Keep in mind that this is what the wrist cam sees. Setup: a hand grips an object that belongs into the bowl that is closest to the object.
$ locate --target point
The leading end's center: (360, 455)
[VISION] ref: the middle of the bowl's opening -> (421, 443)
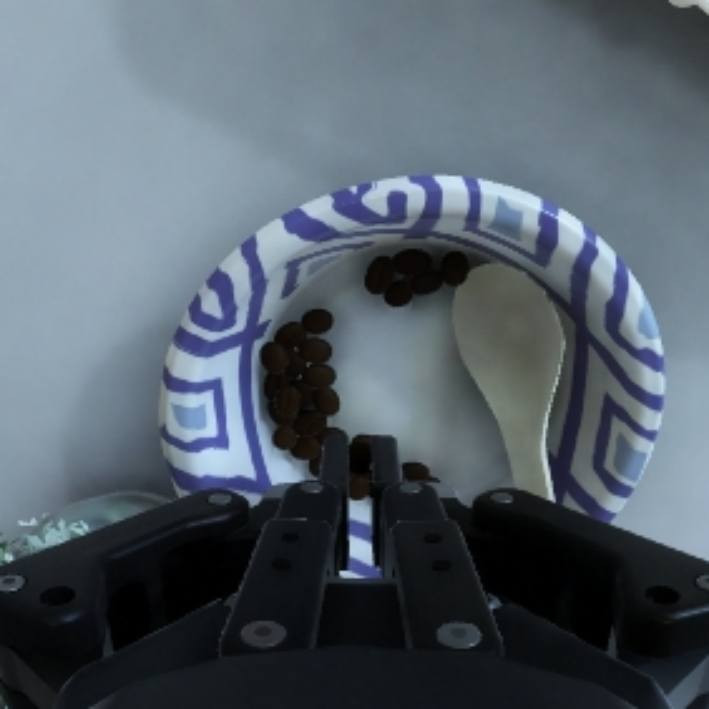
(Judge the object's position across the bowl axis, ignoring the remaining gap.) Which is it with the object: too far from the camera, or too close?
Too close to the camera, 3.5 mm.
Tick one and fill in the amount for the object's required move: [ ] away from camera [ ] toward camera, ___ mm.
Away from camera, 3.5 mm
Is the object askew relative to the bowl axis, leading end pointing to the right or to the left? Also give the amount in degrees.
Unclear from this view: somewhere between 13° left and 17° right. I'd look again from closer, or from another side.
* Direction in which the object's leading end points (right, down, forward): [-0.05, -0.14, 0.99]
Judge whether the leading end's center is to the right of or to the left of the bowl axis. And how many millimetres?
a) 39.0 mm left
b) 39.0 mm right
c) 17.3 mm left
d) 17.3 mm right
c
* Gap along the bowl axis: 7.2 mm
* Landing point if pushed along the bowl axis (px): (359, 441)
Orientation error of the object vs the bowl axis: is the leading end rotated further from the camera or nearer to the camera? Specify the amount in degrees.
Can't tell exactly from this view: probably between 4° nearer and 26° further. A closer look or another angle would help.
